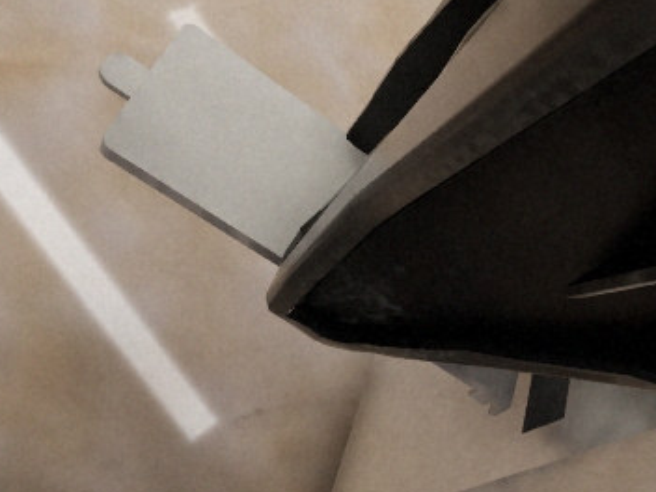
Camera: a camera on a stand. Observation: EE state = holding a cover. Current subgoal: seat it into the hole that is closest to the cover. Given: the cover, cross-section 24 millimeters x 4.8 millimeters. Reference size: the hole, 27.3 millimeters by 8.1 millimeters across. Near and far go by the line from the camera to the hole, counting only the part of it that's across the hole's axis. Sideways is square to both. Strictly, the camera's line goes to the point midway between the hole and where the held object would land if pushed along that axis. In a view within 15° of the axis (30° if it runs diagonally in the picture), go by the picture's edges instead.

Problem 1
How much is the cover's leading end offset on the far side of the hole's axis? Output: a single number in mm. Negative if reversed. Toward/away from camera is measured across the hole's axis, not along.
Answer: 1.4
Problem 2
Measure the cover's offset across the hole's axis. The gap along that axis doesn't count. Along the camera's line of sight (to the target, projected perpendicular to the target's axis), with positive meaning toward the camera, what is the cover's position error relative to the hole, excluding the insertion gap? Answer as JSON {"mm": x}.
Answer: {"mm": -1.4}
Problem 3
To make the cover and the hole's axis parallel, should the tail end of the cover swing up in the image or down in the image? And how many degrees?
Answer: Up, 2.2°
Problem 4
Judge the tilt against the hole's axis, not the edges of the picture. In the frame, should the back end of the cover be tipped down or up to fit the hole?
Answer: up
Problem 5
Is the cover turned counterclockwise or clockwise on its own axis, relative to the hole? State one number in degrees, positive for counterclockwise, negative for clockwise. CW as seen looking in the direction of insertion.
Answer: -1.8
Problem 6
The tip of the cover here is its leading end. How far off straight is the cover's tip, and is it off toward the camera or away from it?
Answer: 4.6°, toward the camera
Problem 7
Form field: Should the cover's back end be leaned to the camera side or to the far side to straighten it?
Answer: The back end should be leaned 4.6° to the camera side.
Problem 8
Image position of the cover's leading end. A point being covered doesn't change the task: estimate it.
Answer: (522, 344)
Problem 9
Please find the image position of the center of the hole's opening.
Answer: (555, 347)
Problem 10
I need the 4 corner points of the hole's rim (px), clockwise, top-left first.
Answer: (547, 288), (586, 267), (564, 418), (521, 434)
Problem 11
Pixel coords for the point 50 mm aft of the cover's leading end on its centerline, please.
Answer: (220, 142)
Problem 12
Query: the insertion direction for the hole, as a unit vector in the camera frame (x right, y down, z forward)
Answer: [0.75, 0.50, 0.43]
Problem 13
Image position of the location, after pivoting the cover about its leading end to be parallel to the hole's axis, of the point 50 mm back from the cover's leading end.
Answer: (230, 131)
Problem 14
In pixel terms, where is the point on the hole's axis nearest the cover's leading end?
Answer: (536, 333)
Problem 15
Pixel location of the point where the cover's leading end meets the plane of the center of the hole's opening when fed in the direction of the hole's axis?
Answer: (541, 358)
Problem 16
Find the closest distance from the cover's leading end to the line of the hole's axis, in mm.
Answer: 2.8 mm
